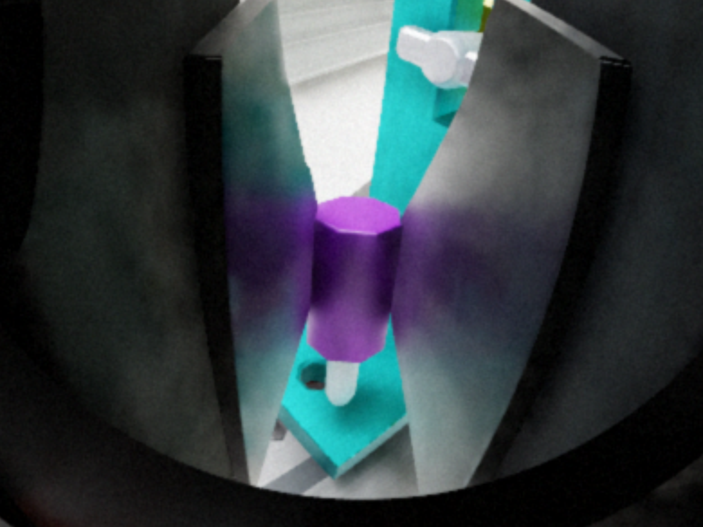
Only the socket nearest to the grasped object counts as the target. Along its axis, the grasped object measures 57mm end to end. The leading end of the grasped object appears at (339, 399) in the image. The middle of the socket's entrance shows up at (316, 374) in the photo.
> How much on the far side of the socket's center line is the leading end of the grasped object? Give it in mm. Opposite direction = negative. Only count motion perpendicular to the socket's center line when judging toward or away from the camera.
-9
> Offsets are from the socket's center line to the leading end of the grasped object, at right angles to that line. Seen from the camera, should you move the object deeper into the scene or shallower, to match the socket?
Deeper
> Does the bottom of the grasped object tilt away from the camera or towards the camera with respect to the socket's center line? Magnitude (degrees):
Towards, 13°
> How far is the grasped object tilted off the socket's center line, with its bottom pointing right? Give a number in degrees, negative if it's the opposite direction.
3
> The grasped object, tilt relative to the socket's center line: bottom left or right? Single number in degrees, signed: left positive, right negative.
-3
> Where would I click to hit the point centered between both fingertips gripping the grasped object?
(355, 223)
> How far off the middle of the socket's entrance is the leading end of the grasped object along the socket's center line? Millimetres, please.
3 mm
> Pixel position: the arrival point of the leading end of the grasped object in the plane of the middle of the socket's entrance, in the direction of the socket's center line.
(338, 403)
